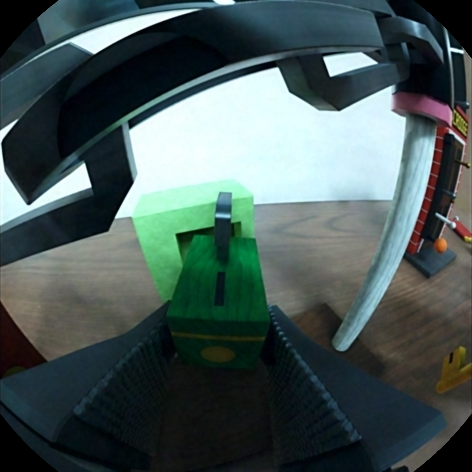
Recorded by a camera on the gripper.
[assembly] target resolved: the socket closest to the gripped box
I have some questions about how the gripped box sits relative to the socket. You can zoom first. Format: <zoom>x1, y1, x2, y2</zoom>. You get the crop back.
<zoom>130, 200, 310, 380</zoom>
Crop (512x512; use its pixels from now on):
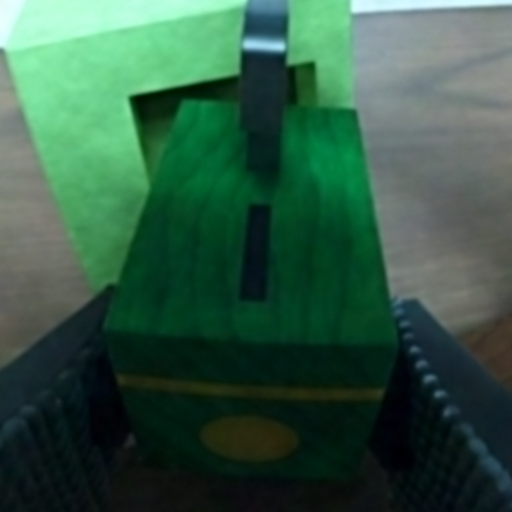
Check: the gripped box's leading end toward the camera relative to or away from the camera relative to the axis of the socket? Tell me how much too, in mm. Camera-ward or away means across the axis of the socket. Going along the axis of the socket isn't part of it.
Away, 1.9 mm
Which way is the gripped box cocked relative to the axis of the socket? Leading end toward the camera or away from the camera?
Away
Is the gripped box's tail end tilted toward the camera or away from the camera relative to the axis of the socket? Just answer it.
Toward
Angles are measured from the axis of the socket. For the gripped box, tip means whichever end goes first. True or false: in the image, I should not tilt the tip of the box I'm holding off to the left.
False
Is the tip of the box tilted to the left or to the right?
The tip is tilted to the right.
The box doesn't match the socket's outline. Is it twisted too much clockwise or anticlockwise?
clockwise
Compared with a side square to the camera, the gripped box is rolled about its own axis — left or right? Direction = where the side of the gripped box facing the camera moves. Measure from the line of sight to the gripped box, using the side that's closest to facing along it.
Left
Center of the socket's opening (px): (234, 159)
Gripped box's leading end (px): (266, 179)
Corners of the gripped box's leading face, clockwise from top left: (182, 98), (357, 107), (338, 247), (189, 239)
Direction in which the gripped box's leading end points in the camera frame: [-0.01, -0.46, 0.89]
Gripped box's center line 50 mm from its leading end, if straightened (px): (354, 392)
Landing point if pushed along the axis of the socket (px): (258, 159)
